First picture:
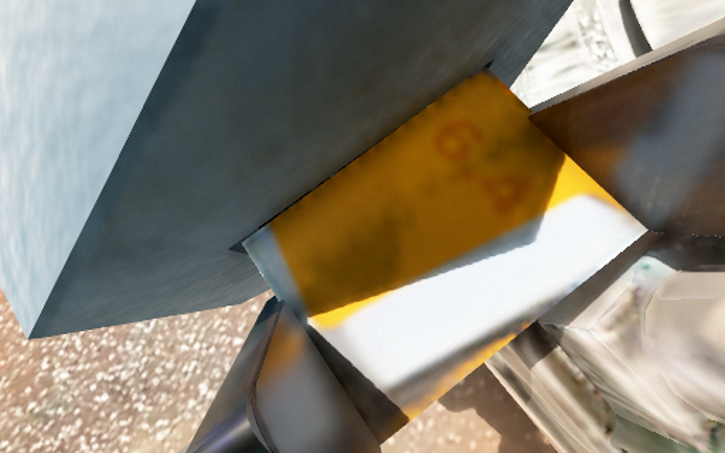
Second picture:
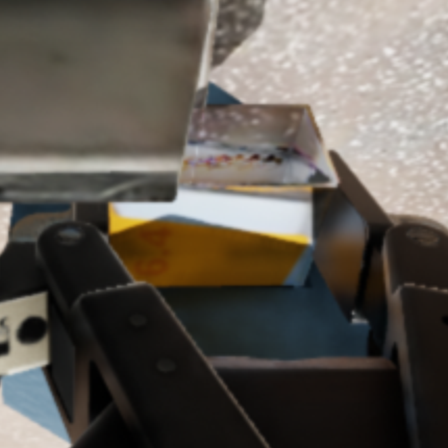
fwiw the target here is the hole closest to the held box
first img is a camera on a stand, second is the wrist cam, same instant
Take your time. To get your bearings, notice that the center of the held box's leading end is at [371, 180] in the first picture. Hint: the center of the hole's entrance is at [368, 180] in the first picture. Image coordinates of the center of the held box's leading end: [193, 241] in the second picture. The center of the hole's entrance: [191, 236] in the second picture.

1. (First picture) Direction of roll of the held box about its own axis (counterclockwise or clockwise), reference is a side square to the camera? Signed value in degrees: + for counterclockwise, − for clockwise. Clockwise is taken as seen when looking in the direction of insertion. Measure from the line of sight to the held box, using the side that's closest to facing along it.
-10

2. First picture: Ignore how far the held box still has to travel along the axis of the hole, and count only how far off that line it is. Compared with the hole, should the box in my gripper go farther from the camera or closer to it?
It should go farther from the camera.

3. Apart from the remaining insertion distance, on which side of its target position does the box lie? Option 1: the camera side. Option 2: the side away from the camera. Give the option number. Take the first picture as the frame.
1

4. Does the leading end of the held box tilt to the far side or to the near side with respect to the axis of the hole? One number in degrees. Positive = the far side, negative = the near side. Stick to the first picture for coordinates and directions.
+3

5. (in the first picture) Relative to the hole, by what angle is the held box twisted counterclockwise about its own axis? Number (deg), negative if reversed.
+2

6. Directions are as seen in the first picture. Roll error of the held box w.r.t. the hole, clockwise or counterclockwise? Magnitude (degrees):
counterclockwise, 2 degrees
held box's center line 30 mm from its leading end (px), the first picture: [470, 302]
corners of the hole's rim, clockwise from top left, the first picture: [227, 249], [494, 58], [447, 141], [283, 262]
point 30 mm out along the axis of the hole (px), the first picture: [460, 296]
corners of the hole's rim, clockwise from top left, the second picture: [85, 190], [285, 195], [312, 288], [83, 283]
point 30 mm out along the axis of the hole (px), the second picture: [206, 147]
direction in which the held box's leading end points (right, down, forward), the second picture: [-0.04, 0.76, 0.65]
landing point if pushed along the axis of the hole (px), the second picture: [192, 244]
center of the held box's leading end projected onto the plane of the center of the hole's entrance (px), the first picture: [368, 176]
